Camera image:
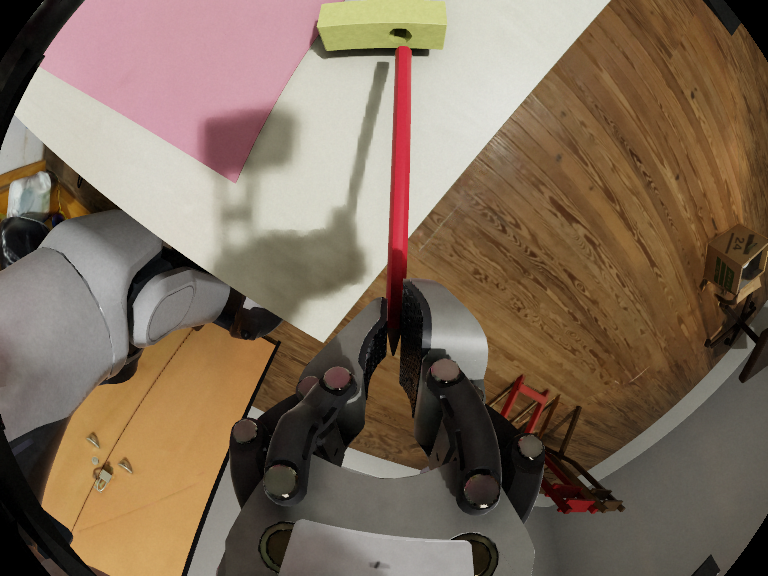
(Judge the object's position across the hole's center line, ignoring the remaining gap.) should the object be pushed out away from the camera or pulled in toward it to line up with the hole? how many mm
pulled in toward the camera, 1.7 mm
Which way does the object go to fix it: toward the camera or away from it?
Toward the camera, 1.7 mm.
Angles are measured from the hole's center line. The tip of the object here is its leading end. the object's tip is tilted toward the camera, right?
no
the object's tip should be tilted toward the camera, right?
yes
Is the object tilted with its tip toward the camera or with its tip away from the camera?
It's tilted 2° with its tip away from the camera.
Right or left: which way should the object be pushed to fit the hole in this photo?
It should be pushed to the left.
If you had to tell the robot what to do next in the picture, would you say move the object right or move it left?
I'd say move it left.
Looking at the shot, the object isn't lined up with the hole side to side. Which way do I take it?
Left
